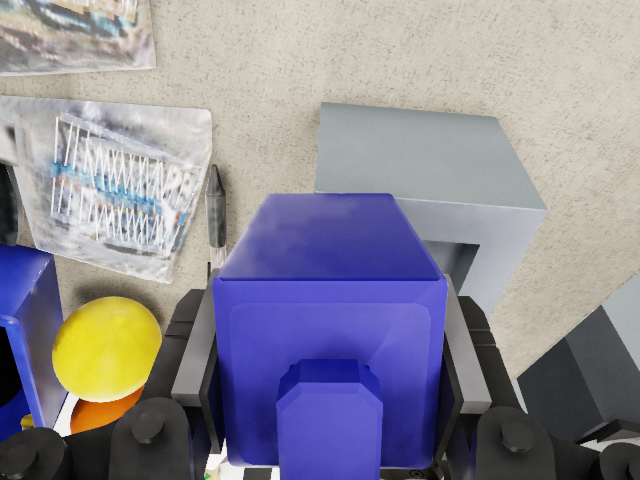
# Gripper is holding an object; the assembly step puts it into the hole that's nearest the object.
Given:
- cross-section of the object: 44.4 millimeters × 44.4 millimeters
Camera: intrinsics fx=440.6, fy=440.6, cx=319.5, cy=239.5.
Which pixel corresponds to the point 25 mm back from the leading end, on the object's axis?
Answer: (329, 278)
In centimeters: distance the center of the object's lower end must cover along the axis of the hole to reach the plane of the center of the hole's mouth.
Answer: 1.61 cm
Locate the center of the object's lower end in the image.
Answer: (329, 252)
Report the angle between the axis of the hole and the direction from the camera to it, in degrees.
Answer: 48
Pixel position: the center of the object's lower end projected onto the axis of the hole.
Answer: (412, 309)
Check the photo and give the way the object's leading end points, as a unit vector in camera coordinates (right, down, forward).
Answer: [0.02, -0.31, 0.95]
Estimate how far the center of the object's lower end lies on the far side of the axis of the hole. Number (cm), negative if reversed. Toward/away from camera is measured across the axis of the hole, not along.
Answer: -3.60
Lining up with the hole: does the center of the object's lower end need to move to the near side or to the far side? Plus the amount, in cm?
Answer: 3.60 cm to the far side
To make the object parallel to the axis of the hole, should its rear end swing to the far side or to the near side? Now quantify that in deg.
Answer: 24 degrees to the far side
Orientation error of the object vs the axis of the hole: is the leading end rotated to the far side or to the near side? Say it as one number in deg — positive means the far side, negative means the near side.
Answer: 24
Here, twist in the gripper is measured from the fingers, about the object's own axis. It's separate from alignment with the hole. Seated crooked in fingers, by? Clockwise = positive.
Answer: -2°
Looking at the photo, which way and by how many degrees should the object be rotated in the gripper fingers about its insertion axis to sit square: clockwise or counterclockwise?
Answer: clockwise, 2°
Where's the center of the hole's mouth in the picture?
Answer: (407, 280)
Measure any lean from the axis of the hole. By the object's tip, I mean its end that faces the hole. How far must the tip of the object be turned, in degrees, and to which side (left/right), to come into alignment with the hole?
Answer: 4 degrees, right
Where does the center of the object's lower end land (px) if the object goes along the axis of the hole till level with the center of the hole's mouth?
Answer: (329, 224)
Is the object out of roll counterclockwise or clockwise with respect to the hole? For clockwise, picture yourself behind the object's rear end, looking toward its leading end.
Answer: Counterclockwise
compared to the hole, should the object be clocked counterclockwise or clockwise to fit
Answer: clockwise
